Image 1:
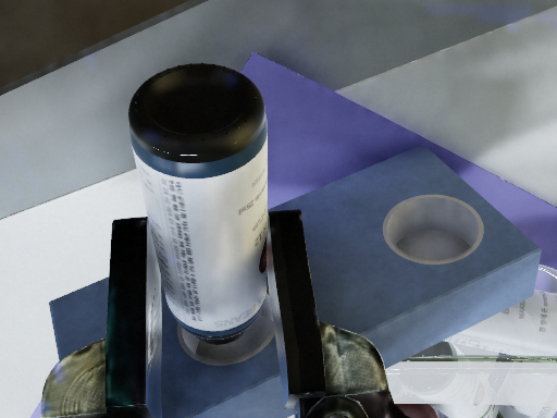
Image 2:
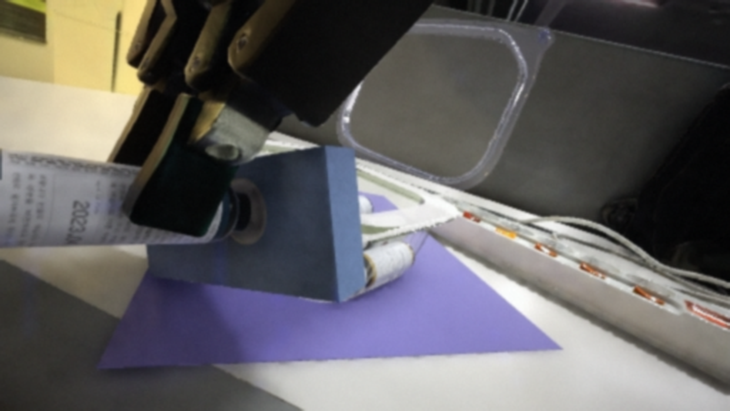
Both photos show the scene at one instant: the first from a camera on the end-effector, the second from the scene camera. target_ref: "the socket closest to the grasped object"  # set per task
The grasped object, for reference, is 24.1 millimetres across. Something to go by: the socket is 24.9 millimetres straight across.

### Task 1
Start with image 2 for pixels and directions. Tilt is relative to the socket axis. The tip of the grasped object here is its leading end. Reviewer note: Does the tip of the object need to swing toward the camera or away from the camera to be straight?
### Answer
The tip needs to swing 6° away from the camera.
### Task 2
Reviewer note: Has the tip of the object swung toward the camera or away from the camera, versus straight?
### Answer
The tip has swung 6° toward the camera.
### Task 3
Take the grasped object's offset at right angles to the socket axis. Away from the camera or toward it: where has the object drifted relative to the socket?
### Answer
Toward it
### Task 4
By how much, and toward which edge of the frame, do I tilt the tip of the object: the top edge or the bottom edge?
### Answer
11° toward the top edge
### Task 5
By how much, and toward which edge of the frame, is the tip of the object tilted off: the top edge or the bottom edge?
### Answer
11° toward the bottom edge
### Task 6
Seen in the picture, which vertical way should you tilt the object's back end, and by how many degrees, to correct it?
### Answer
Down, 11°
